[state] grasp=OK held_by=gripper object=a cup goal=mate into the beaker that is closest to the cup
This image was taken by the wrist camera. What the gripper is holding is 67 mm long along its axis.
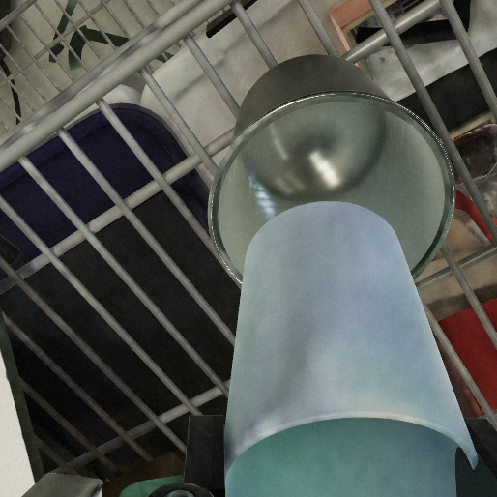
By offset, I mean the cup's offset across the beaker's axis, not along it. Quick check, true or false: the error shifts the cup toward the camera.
True

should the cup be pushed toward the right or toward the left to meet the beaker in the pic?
toward the right

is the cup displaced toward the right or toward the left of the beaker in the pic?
toward the left

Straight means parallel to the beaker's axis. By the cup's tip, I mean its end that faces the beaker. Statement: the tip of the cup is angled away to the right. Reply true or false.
true

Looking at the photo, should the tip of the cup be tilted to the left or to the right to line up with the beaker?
To the left.

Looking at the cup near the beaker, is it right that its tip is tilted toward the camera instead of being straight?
Yes
